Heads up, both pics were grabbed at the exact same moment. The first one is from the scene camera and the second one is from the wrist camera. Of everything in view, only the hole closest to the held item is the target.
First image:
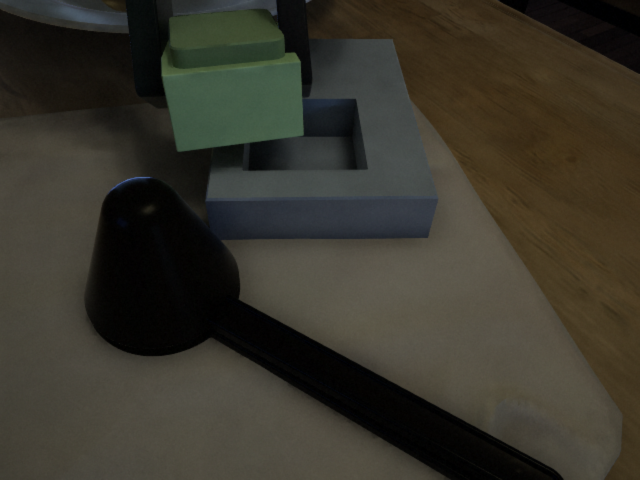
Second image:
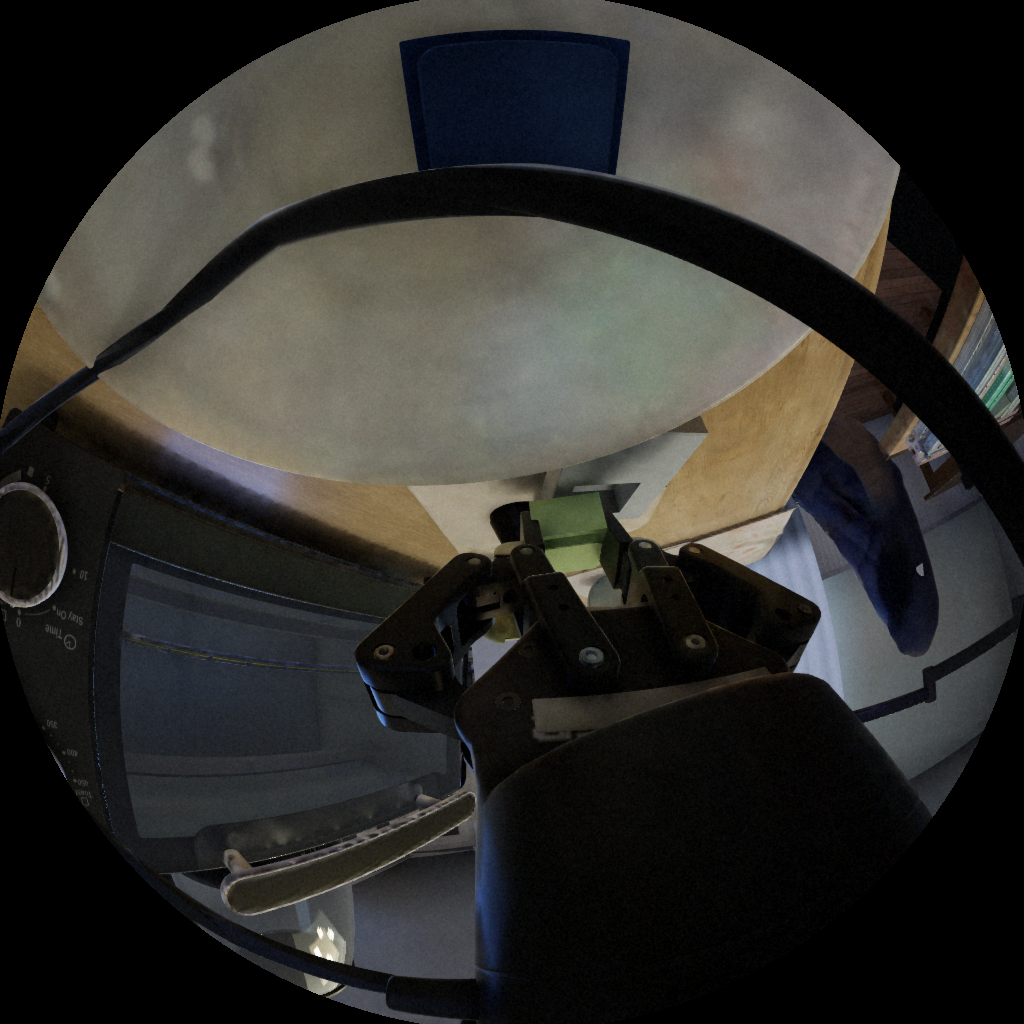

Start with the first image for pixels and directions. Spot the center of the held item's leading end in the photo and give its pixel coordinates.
(234, 116)
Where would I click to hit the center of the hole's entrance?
(303, 131)
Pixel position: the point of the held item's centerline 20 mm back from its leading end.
(225, 42)
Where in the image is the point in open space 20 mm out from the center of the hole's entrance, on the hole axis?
(304, 68)
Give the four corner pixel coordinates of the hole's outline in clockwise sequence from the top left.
(247, 98), (356, 98), (368, 169), (242, 170)
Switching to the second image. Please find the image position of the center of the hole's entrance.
(599, 500)
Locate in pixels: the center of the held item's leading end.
(564, 515)
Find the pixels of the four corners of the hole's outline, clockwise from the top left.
(574, 486), (641, 482), (619, 512), (561, 516)
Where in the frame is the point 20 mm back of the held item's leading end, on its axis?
(570, 552)
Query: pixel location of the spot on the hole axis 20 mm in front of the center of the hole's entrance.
(607, 538)
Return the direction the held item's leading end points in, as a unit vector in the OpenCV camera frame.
[-0.07, -0.82, 0.57]
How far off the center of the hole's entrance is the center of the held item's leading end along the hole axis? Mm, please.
6.1 mm
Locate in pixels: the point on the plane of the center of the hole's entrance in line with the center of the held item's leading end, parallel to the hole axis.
(562, 504)
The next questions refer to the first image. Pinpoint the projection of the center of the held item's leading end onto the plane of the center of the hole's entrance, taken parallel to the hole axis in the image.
(236, 135)
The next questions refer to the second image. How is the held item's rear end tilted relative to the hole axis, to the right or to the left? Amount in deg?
Right, 1°
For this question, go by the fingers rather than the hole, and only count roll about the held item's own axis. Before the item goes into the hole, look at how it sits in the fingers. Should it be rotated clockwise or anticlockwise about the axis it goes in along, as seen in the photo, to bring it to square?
It should be rotated clockwise.
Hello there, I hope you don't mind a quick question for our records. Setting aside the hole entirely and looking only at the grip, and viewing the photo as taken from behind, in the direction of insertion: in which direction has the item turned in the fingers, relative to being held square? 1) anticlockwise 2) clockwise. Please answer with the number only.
1
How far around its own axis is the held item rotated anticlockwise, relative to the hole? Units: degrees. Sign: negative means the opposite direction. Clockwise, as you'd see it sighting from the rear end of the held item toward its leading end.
10
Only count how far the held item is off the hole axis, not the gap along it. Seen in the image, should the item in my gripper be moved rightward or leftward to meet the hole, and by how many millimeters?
Rightward, 18.4 mm
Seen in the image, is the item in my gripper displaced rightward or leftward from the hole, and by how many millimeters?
Leftward, 18.4 mm
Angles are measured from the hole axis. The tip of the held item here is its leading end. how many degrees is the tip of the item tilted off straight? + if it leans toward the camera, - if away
-10°
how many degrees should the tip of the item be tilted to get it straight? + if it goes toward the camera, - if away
+10°
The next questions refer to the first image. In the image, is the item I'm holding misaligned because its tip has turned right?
Yes
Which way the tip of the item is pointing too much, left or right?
It points too much to the right.
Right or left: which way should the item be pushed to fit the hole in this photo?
It should be pushed to the right.
